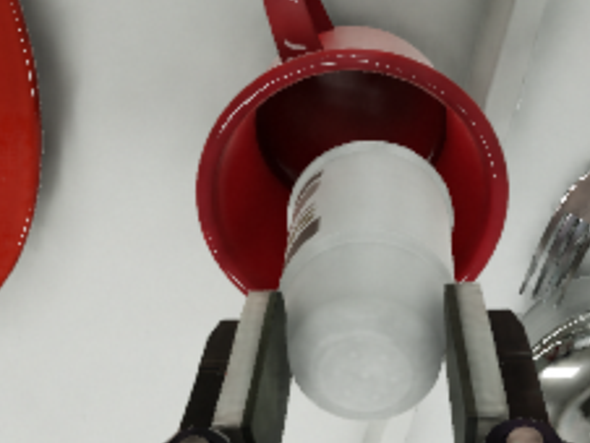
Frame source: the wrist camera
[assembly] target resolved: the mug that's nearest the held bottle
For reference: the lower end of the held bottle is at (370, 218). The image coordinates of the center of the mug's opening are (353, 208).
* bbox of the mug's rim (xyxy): [214, 70, 493, 323]
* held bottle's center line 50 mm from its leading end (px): (366, 316)
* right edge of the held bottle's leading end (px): (452, 220)
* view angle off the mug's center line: 25.4°
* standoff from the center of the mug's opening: 7 mm
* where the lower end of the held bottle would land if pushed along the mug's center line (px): (370, 208)
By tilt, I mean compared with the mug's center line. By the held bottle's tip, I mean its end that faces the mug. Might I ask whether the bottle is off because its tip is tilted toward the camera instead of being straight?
No
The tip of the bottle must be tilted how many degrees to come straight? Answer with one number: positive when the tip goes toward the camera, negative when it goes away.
+1.7°
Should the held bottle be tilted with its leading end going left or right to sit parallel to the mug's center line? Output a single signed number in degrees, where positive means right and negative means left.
-1.1
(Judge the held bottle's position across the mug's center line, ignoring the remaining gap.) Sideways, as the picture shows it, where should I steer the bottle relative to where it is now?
Further left
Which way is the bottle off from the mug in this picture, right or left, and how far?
Right, 5 mm
